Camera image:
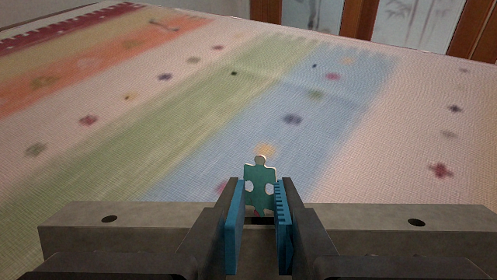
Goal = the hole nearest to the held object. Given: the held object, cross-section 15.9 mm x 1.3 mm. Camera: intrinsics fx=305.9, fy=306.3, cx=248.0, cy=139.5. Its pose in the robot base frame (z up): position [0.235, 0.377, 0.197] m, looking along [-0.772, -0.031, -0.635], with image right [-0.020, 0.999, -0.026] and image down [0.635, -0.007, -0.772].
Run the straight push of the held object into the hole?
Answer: Not yet. Turn the held object 24° anticlockwise, as seen from its back end. Then slide it straight in.

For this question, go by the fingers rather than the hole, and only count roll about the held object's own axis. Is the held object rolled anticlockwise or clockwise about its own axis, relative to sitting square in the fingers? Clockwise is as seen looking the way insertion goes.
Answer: Clockwise

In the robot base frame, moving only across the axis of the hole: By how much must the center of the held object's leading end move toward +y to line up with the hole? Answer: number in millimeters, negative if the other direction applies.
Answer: -0.4

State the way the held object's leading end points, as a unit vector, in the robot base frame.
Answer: [0.42, 0.00, -0.91]

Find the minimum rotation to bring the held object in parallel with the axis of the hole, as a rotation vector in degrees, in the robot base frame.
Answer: [0, 0, 0]

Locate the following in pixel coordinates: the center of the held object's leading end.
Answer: (259, 216)

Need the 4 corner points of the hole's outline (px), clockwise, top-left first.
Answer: (236, 216), (282, 217), (283, 225), (234, 224)

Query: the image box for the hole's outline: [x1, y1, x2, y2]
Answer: [234, 216, 283, 225]

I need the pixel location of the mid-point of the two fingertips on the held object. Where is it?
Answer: (260, 196)

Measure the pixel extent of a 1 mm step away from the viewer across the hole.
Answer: 1.1

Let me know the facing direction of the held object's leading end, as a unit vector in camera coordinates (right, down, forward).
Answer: [0.01, 0.97, 0.25]

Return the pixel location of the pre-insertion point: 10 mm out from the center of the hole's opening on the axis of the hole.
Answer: (258, 200)

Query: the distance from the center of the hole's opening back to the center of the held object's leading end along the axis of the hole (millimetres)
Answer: 2.1 mm

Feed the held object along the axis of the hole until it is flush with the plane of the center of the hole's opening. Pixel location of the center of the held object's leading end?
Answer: (259, 220)

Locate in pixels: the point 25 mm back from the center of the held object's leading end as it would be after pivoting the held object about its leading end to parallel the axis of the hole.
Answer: (259, 164)

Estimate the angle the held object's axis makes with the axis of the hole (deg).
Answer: 1°
